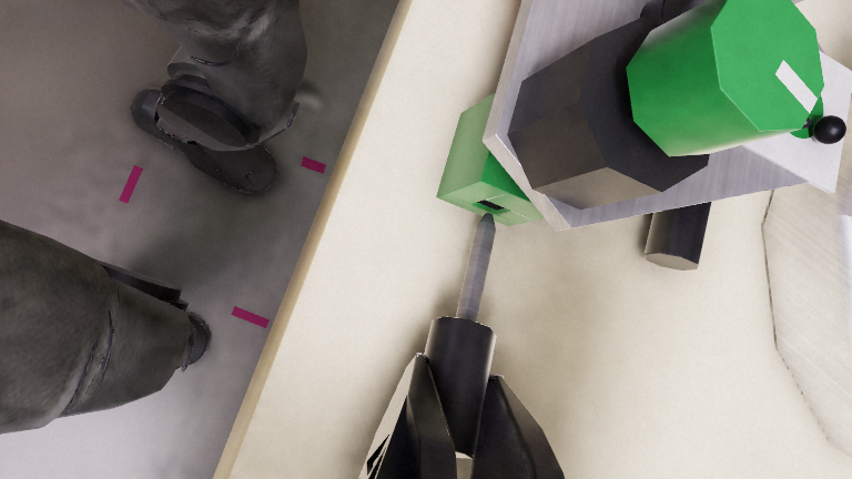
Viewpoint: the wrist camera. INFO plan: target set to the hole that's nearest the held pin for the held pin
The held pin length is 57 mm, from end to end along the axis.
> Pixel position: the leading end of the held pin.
[489, 213]
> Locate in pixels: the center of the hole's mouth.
[491, 206]
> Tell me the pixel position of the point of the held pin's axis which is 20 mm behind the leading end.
[472, 289]
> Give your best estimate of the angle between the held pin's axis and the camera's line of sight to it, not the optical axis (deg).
65°
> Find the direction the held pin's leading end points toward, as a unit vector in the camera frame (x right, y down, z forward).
[0.23, -0.90, 0.37]
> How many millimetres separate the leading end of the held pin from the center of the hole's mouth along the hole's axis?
2.0 mm
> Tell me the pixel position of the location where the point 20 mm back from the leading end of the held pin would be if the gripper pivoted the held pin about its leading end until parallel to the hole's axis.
[466, 291]
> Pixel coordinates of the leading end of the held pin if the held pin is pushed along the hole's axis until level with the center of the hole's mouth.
[491, 206]
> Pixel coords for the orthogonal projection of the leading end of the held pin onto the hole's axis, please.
[488, 213]
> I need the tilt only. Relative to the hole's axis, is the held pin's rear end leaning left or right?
right
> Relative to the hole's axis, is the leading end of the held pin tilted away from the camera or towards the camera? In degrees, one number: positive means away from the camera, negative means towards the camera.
10
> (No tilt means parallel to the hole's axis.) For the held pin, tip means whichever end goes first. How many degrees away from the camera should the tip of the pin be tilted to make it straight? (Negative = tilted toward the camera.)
-10°
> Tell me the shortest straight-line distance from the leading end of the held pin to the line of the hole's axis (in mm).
0.1 mm
